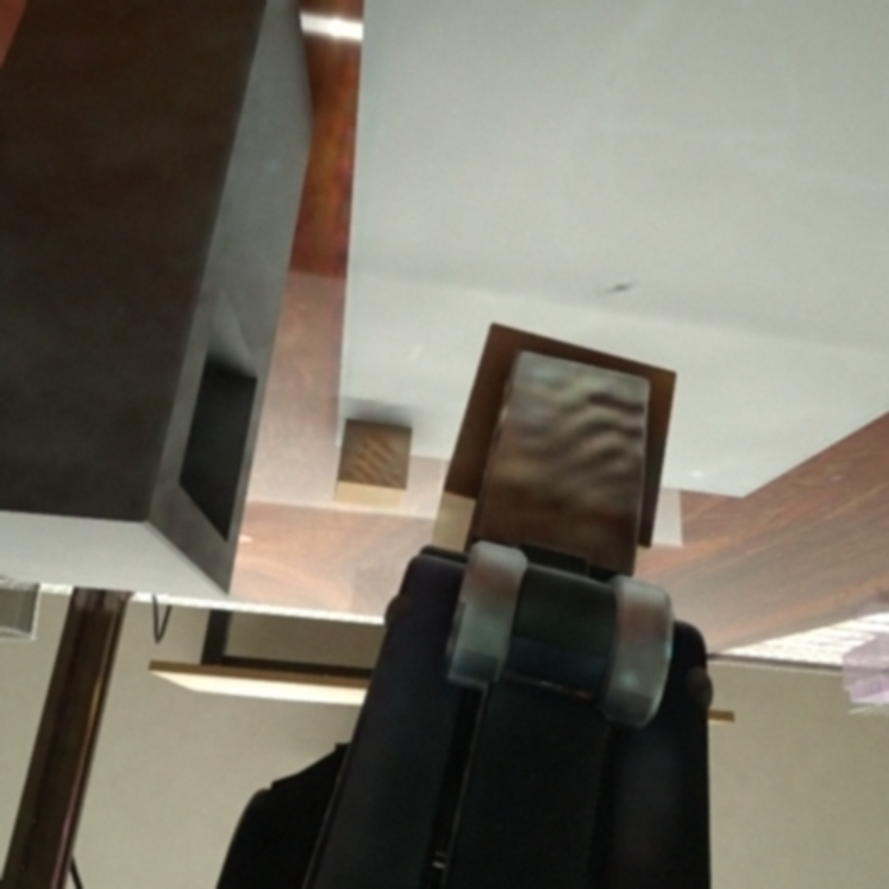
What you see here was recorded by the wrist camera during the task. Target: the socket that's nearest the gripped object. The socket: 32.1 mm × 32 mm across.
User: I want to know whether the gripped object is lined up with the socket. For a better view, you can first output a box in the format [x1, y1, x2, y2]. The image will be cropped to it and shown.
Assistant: [70, 110, 590, 630]
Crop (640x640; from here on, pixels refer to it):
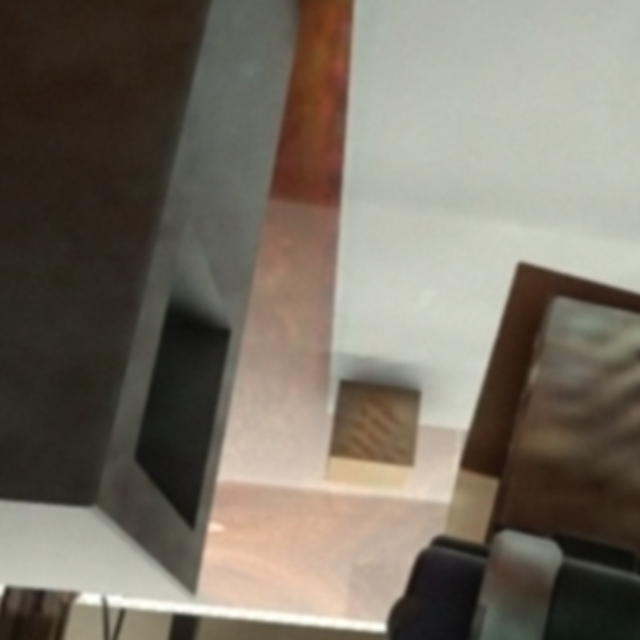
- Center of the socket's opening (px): (191,383)
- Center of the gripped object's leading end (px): (477,410)
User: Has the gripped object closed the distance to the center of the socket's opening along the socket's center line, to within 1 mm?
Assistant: No
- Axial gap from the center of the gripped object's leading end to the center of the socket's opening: 37.9 mm
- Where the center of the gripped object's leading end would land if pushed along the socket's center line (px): (194,384)
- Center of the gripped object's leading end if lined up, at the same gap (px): (478,409)
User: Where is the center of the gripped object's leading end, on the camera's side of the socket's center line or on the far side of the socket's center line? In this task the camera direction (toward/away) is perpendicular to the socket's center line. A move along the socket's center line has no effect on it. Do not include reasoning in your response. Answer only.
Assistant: Far side
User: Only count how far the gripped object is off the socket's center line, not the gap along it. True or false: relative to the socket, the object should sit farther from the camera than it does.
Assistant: False
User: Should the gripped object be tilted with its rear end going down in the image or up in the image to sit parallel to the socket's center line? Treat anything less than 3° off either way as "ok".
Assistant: Up
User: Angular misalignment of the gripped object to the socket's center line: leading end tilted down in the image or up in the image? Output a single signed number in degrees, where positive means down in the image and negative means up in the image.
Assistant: -10
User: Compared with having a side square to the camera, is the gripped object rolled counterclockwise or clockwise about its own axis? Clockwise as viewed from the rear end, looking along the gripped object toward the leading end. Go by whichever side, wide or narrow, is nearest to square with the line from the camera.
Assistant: Clockwise
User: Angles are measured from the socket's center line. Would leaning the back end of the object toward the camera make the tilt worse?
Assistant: Yes
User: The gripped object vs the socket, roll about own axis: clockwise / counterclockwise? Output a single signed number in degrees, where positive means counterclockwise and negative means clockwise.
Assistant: -4
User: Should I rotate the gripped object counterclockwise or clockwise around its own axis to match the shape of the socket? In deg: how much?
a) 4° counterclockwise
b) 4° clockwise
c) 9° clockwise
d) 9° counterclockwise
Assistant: a
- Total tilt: 11°
